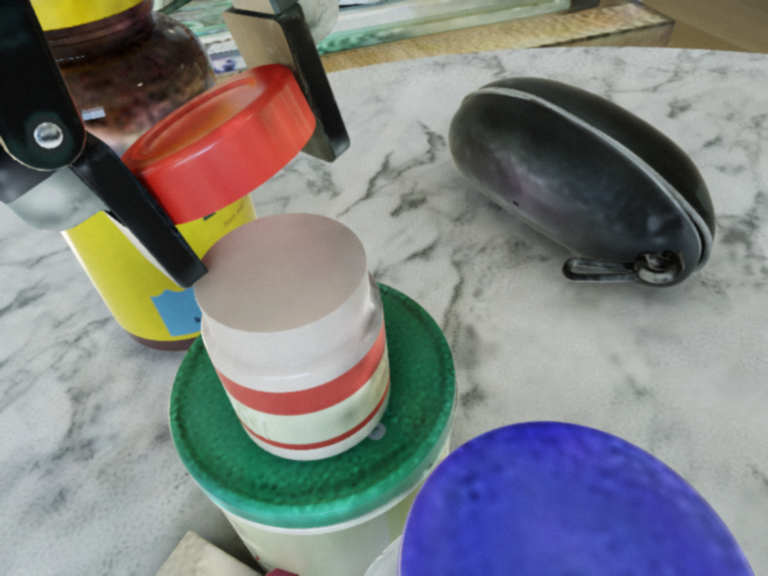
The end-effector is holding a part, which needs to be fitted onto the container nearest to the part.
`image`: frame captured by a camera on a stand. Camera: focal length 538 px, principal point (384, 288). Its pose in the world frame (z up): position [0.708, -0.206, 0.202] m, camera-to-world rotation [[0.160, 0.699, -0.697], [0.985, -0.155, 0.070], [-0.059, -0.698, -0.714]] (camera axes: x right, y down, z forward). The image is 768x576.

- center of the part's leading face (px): (234, 165)
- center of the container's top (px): (280, 265)
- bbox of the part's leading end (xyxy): [153, 112, 316, 226]
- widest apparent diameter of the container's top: 176 px
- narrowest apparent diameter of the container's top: 116 px
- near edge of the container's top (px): (299, 328)
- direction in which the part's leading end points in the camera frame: [0.42, 0.70, 0.57]
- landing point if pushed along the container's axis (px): (250, 218)
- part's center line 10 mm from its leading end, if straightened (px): (222, 125)

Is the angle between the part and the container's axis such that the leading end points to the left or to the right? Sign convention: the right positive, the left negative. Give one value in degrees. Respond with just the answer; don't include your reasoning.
+18

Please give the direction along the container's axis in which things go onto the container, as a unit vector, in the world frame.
[0.00, 0.00, -1.00]

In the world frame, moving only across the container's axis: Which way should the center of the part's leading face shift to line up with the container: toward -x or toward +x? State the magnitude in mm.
+x, 19.5 mm

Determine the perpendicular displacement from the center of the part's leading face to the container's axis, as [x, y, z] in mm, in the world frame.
[19.5, 7.1, 0.0]

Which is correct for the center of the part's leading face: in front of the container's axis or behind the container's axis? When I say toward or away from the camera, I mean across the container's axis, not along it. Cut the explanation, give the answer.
behind

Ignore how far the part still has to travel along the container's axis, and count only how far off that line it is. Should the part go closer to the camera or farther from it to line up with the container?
Closer

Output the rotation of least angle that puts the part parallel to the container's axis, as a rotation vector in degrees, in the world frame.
[-20, 9, 0]

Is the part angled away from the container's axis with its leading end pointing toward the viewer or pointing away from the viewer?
toward

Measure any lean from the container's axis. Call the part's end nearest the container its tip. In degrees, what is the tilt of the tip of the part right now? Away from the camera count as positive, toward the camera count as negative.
-13°
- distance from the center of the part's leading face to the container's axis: 20.8 mm
